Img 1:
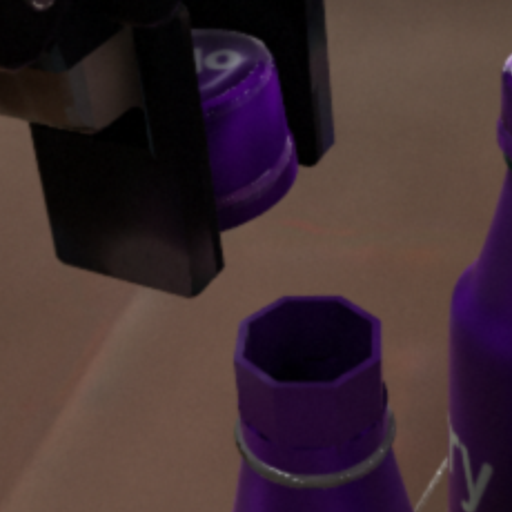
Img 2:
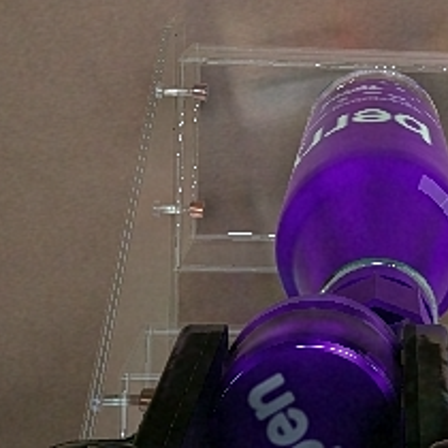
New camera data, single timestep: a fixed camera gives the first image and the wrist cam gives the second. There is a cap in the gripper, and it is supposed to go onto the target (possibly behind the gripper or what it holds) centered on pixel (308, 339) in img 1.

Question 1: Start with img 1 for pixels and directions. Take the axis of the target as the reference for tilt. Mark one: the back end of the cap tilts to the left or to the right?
left
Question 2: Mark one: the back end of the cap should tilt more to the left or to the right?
right
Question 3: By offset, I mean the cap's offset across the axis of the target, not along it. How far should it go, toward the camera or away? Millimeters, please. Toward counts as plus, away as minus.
-2.2 mm
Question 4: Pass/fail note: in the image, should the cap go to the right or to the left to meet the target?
To the right
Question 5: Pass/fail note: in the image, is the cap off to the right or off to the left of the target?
Off to the left
